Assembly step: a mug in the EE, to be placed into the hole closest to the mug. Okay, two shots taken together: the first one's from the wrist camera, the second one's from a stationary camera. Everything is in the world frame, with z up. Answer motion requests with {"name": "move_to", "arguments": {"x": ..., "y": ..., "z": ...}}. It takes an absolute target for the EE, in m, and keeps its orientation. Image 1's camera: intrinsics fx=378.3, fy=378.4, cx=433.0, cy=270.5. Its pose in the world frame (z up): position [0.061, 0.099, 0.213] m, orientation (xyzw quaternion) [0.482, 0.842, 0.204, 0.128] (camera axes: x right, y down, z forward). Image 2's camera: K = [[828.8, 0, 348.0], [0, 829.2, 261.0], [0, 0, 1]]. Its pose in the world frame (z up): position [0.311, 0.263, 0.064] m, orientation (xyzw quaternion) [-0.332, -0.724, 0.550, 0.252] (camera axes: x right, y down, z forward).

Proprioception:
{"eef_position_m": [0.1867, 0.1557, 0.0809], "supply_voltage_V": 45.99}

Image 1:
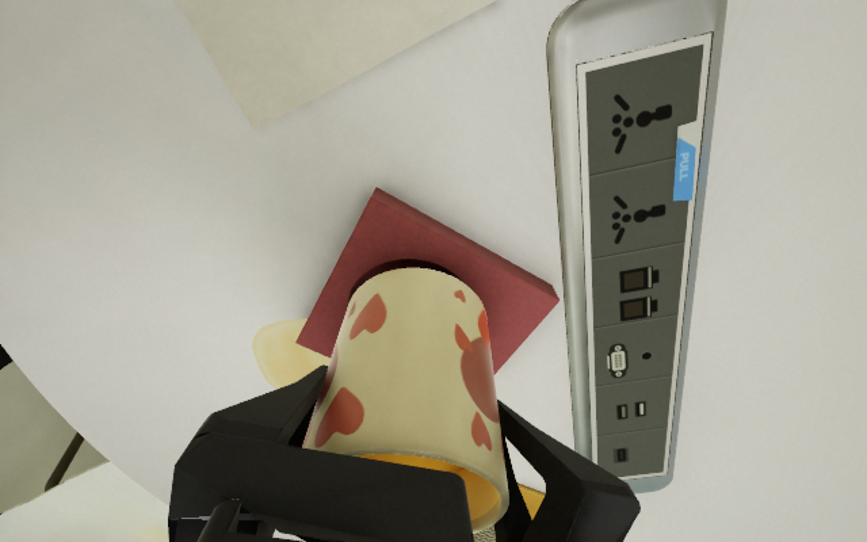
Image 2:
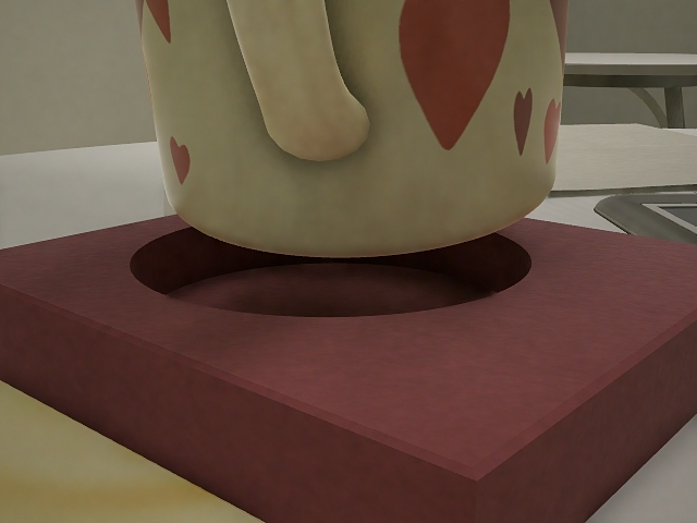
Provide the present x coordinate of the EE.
0.1867
